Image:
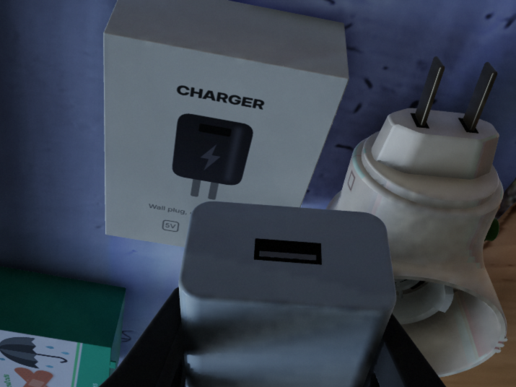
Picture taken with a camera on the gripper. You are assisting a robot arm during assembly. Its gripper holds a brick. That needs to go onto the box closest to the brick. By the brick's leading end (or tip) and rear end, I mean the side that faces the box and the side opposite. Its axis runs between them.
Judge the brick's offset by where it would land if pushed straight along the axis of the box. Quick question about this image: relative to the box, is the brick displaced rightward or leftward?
It's displaced rightward.

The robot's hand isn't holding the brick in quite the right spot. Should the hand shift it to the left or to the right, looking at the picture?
It should shift it to the left.

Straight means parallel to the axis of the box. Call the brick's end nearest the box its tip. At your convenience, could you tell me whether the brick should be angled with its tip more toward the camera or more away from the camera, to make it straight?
Toward

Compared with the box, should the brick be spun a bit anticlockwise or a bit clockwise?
clockwise

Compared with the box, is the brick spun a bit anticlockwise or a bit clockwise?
anticlockwise
